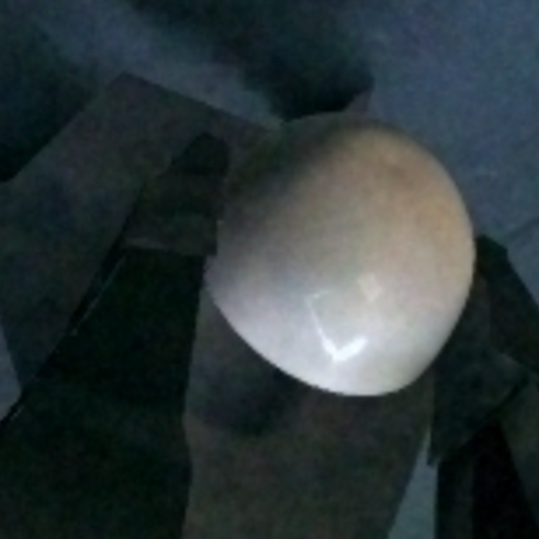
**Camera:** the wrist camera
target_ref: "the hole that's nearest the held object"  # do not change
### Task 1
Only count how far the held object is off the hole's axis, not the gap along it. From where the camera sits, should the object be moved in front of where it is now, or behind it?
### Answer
in front
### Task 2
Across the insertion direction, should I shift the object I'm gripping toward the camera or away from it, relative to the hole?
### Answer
I should shift it toward the camera.
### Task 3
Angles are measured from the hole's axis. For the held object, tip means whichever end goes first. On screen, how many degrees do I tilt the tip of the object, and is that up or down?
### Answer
13°, up
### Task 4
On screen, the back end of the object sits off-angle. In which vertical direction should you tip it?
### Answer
Down
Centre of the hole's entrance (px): [226, 306]
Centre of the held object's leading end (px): [318, 273]
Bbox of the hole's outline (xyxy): [118, 194, 327, 436]
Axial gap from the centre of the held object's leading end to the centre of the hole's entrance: 1.9 cm
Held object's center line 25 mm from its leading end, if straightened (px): [423, 199]
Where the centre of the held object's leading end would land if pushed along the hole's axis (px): [251, 321]
